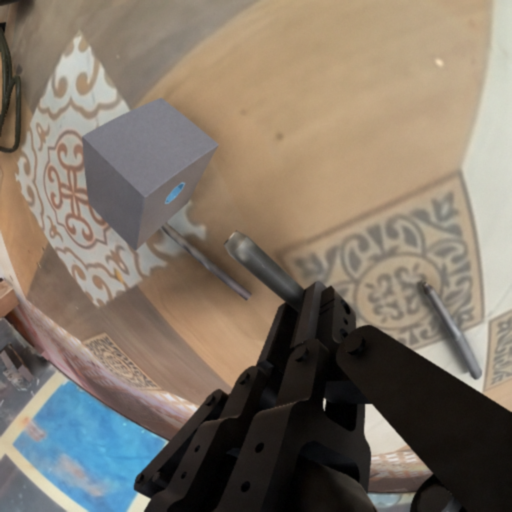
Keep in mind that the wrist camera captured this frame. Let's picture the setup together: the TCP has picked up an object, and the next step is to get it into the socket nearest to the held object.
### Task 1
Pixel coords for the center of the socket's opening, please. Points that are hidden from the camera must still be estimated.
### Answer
(174, 193)

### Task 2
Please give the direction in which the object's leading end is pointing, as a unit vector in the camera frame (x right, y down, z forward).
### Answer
[-0.73, -0.66, -0.20]

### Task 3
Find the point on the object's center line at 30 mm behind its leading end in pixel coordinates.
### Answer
(284, 285)

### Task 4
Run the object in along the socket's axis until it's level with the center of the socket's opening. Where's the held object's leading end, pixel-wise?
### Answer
(173, 186)

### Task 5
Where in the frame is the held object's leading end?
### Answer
(230, 237)

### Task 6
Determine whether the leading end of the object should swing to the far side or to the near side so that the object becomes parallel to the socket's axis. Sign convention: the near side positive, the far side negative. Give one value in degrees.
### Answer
-3

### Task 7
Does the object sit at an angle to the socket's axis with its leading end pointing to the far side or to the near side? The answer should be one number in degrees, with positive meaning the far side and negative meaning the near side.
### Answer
-3

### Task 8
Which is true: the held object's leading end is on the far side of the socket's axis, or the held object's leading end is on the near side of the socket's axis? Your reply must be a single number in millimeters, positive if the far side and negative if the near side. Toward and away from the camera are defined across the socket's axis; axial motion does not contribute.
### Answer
-9.6

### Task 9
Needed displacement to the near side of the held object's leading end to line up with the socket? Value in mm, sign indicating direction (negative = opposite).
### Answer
-9.6

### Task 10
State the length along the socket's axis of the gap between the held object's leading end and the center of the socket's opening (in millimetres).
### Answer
30.9 mm

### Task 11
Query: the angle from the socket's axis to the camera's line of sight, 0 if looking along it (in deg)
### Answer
75 degrees

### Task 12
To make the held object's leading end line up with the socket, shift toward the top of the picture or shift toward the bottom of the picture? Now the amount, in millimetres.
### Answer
down, 1.7 mm

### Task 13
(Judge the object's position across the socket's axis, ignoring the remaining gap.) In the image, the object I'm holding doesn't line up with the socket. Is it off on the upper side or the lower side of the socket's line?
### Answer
upper

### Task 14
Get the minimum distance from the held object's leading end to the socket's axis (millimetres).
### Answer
9.8 mm

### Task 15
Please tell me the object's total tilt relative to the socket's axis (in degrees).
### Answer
3 degrees
